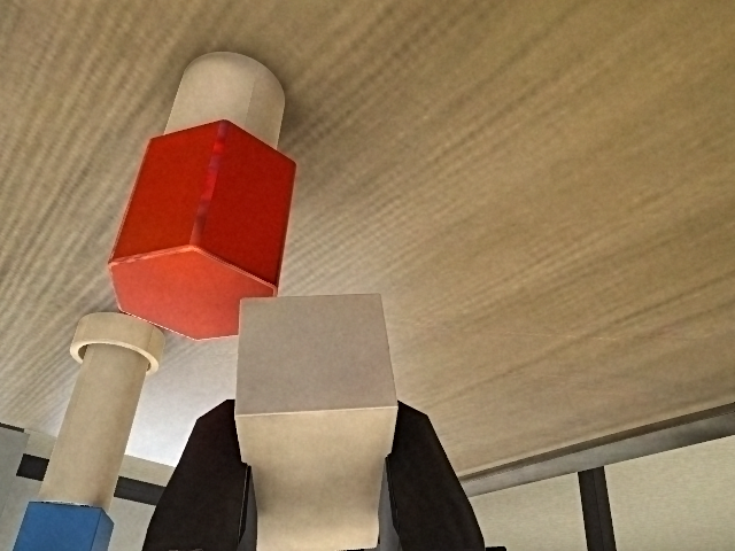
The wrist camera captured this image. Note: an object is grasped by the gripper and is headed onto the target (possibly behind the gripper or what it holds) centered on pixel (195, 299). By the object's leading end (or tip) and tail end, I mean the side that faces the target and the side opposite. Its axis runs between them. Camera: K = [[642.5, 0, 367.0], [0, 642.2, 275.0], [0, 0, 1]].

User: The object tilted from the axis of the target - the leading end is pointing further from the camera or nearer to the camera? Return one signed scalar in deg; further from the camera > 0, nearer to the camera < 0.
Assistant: 13
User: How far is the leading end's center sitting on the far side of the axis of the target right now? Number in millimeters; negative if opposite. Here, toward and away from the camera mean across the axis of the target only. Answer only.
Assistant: 5.3
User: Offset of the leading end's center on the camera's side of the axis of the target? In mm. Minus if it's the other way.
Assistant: -5.3
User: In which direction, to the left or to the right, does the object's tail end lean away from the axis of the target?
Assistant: Right
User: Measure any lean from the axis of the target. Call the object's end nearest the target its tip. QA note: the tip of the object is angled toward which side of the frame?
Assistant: Left
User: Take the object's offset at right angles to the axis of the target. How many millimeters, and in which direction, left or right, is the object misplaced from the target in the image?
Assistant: 31.2 mm, right
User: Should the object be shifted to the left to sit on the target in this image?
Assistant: Yes
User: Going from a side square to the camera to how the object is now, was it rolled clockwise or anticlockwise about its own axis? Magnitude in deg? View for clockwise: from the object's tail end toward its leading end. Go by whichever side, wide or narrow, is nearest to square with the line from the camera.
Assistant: 1° clockwise
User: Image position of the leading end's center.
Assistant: (312, 382)
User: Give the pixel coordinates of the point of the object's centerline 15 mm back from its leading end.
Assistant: (315, 436)
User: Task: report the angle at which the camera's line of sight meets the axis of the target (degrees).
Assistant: 61
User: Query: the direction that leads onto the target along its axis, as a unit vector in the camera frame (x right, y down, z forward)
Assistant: [0.05, -0.83, 0.55]
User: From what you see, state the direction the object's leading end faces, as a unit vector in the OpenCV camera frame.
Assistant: [-0.10, -0.70, 0.70]
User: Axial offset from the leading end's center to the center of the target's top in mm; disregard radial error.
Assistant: 14.8 mm
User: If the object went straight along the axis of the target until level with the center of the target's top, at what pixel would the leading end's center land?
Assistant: (318, 329)
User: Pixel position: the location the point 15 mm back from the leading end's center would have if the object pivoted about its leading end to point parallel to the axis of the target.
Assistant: (305, 442)
